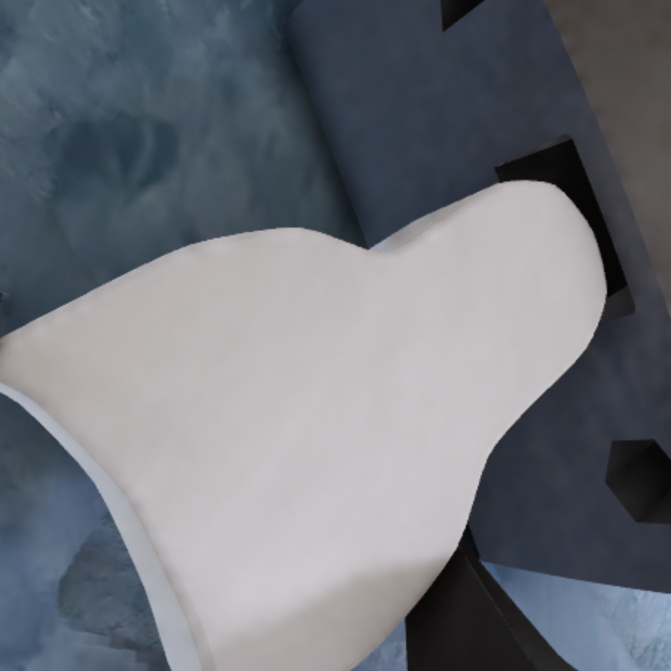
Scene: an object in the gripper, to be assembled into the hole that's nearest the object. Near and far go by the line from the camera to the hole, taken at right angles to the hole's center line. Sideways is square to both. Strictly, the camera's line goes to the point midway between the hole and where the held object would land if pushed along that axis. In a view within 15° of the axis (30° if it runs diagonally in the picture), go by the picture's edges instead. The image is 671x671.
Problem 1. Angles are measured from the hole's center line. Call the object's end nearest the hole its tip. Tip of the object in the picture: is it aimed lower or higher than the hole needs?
higher
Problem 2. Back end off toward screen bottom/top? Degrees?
Toward screen bottom, 8.5°
